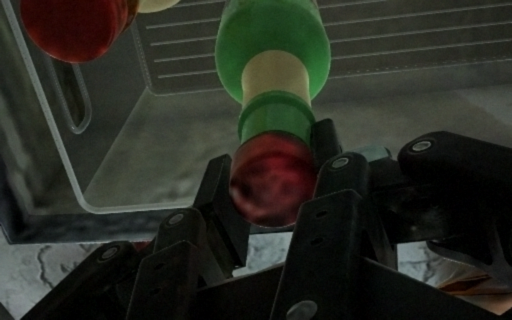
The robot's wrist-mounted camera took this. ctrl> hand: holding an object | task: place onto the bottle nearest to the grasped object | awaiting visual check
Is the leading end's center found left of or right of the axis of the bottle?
Left
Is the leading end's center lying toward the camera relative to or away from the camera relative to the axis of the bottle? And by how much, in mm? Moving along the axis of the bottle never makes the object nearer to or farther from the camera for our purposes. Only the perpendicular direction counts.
Away, 1.8 mm
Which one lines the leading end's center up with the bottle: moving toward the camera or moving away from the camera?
Toward
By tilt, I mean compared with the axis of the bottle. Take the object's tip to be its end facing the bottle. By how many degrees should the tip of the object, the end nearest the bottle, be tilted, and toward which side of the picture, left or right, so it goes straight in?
4° to the right
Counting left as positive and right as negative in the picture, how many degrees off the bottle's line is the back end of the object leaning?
-4°
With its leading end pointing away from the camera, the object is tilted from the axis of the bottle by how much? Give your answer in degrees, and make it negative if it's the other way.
+2
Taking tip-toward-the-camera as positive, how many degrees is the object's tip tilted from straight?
-2 degrees
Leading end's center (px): [272, 169]
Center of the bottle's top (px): [276, 162]
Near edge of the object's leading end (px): [274, 131]
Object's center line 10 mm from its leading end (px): [274, 187]
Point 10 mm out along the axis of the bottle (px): [275, 181]
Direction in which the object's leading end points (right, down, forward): [-0.02, -0.49, 0.87]
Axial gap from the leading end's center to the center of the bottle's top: 1.1 mm
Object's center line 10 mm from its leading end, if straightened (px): [271, 189]
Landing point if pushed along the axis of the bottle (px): [273, 167]
